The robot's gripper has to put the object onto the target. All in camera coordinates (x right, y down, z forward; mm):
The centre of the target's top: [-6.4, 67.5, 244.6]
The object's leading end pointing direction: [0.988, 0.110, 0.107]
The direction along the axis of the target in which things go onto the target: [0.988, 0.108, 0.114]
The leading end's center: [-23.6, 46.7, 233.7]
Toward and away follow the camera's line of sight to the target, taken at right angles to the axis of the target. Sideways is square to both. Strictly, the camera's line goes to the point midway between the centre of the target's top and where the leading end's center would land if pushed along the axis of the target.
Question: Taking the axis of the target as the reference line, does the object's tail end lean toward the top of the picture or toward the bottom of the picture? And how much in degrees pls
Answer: 0 deg

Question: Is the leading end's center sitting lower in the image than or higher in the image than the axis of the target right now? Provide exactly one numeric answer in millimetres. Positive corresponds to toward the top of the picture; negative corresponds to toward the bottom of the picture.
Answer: 16.2

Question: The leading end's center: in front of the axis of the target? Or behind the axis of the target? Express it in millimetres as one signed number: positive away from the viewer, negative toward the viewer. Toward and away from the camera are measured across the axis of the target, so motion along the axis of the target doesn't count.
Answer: -12.9

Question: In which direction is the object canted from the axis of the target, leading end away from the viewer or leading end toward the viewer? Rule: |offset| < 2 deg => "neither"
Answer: neither
